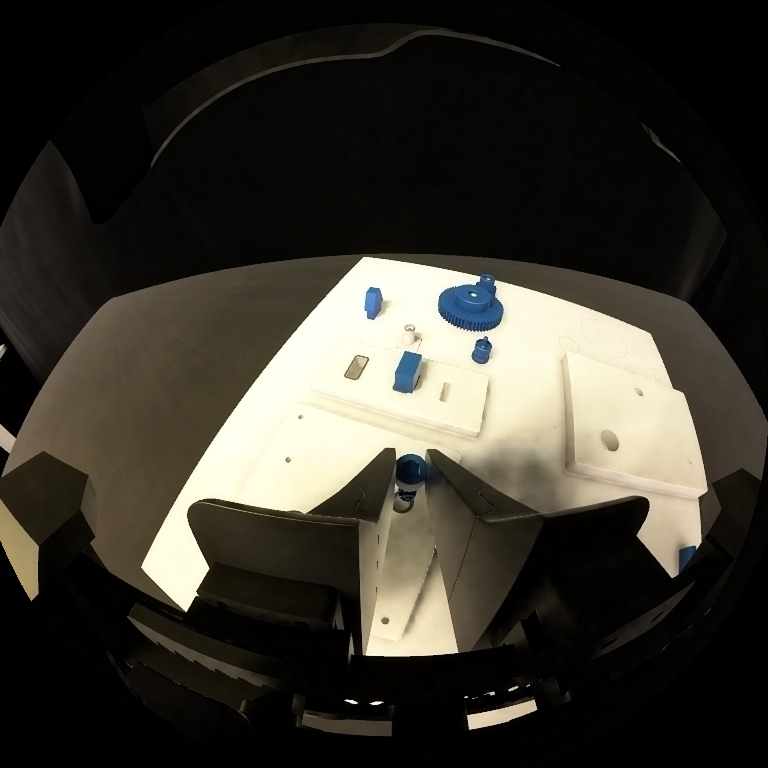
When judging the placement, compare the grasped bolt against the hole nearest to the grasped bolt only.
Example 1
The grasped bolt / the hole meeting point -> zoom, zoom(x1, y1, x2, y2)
zoom(360, 460, 460, 560)
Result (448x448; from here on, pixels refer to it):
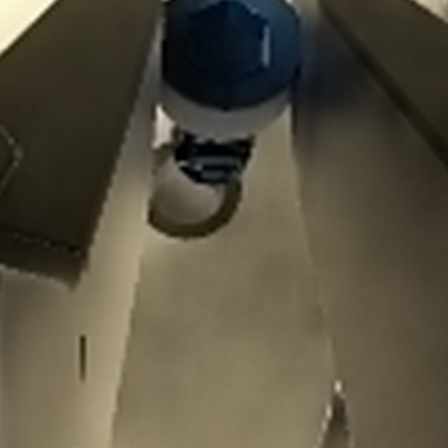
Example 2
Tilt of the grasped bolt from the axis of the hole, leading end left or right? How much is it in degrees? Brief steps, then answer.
Leading end at (211, 148)
20 mm back along its center line: (222, 76)
If it were straight, that would be at (222, 79)
The difference has a component of 0.2 px left
At about 11.49 px/mm, that's 0.2 / 11.49 = 0.0 mm
Its rear end leans asin(0.0 / 20) = 0° that way
Answer: 0°
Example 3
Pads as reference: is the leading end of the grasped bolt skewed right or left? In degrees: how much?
3° right
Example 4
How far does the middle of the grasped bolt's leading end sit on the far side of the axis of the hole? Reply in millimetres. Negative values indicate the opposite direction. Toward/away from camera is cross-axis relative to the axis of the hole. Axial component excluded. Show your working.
Leading end at (211, 148), hole at (187, 188)
Gap along the axis ≈ 21.8 mm
Pushed straight in, it lands at (202, 203)
Its miss has a component of 12.9 px to the near side
Scale that way ≈ 8.07 px/mm
Offset = 12.9 / 8.07 = 1.6 mm
Answer: -1.6
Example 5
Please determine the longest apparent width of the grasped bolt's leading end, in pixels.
82
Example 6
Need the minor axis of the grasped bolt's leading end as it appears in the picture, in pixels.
75
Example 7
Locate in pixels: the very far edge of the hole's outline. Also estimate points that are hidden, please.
(192, 153)
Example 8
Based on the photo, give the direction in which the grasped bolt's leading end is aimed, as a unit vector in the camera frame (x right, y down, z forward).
[0.02, 0.65, 0.76]
